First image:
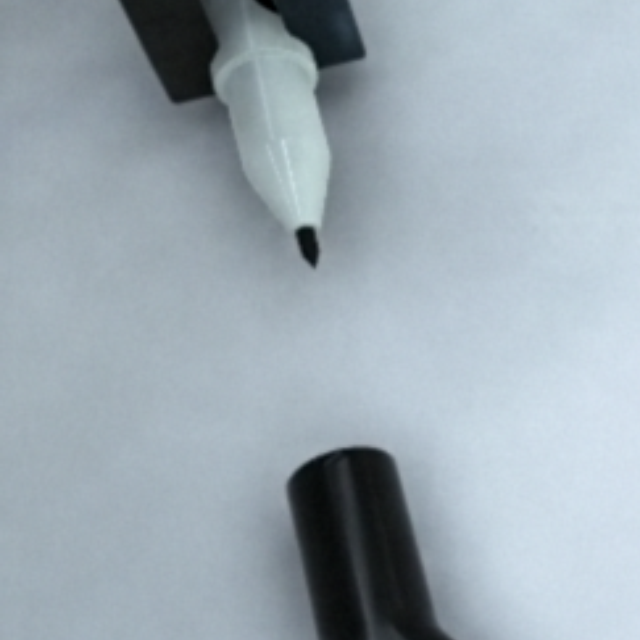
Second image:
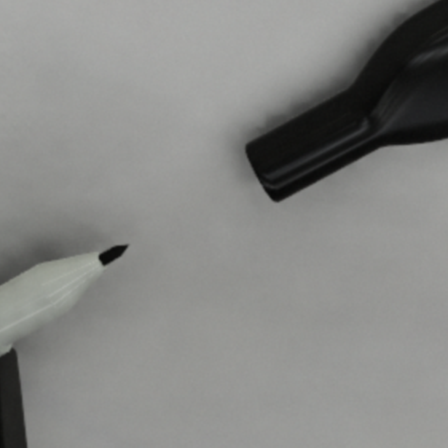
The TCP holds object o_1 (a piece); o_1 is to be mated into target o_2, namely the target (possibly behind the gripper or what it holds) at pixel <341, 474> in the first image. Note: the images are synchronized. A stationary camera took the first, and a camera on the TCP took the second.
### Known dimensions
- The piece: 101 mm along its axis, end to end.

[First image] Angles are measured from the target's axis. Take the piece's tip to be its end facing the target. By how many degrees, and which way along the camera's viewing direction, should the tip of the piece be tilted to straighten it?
3.0° toward the camera

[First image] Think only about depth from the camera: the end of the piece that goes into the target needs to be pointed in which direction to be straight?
Toward the camera

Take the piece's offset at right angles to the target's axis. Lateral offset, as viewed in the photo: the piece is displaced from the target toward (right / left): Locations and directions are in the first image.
Right

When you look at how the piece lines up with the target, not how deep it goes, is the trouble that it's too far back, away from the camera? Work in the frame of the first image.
No

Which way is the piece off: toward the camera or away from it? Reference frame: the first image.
Toward the camera, 3 mm.

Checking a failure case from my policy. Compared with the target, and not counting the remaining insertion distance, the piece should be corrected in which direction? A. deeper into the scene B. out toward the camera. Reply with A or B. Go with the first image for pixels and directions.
A
